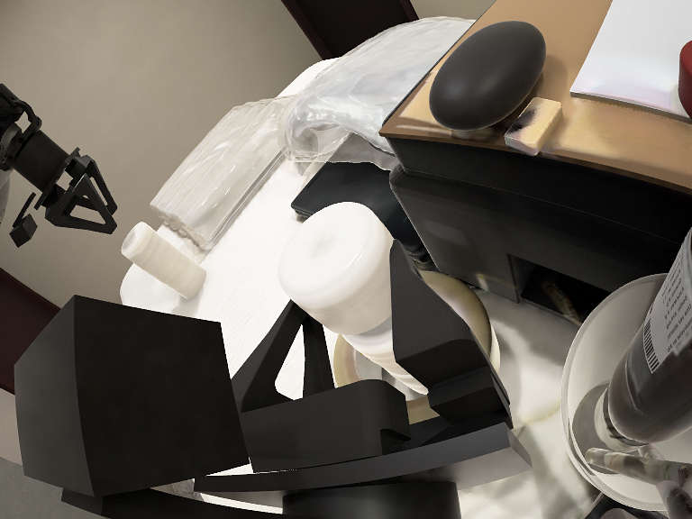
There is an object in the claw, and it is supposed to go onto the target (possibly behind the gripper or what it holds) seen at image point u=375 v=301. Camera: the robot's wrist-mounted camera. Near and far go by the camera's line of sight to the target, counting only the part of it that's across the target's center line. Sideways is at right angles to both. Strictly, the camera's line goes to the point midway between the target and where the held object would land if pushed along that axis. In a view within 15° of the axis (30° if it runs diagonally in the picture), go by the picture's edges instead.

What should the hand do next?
Tilt the object's tail end 4 degrees closer to the camera, pivoting on its bottom. Then guide it straight on.
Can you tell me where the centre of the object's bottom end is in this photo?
(360, 285)
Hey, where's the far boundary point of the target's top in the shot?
(352, 276)
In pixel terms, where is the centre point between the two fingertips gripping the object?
(350, 273)
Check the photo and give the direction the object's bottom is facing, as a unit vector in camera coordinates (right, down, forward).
[0.53, 0.56, 0.64]
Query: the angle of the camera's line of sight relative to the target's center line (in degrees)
38
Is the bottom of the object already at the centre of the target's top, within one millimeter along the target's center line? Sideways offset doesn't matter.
no
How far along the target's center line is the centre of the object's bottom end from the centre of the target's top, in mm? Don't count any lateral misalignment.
17.7 mm
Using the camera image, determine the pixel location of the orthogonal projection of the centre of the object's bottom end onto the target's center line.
(360, 285)
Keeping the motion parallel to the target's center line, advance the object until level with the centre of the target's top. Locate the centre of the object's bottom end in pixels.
(376, 301)
